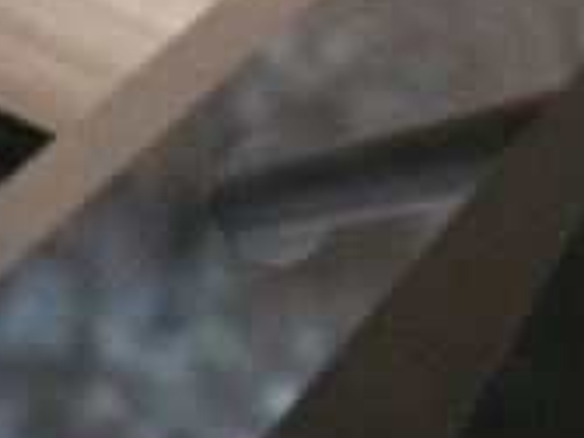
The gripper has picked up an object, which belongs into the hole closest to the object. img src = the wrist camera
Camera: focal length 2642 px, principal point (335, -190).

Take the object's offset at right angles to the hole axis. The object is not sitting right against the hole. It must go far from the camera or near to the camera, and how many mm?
Far from the camera, by 4.3 mm.
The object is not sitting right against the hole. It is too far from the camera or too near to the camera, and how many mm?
Too near to the camera, by 4.3 mm.
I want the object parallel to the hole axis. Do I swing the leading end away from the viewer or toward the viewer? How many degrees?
0°
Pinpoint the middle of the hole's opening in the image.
(274, 198)
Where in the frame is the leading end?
(227, 207)
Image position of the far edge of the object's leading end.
(253, 201)
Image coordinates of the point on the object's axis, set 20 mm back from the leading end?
(329, 184)
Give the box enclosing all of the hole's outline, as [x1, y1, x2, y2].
[213, 132, 334, 264]
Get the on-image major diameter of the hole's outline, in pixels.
133
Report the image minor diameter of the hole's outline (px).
121
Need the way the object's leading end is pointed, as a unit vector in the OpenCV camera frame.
[-0.39, 0.21, 0.90]
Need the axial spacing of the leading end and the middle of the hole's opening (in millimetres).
1.0
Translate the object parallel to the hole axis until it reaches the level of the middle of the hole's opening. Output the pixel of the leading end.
(222, 208)
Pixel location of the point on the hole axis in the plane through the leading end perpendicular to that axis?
(279, 197)
